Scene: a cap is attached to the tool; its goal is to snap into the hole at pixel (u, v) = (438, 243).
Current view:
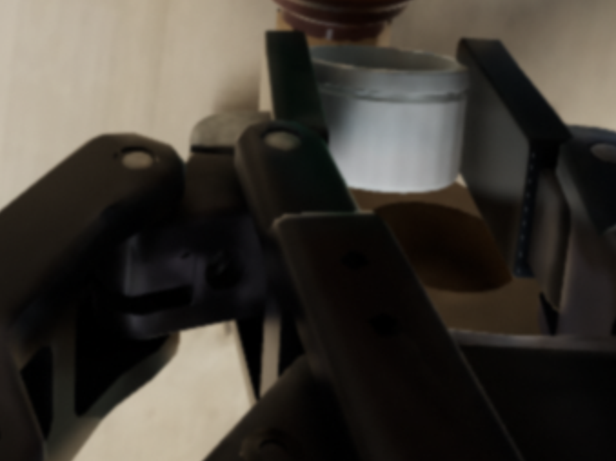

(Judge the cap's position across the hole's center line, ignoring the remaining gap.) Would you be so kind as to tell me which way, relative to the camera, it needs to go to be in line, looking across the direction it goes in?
Away from the camera

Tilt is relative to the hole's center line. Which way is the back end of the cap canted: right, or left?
It's canted left.

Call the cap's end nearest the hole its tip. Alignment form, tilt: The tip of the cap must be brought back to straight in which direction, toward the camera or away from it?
The tip must be brought back 12.8° away from the camera.

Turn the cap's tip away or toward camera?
away

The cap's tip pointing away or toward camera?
toward

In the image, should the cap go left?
No
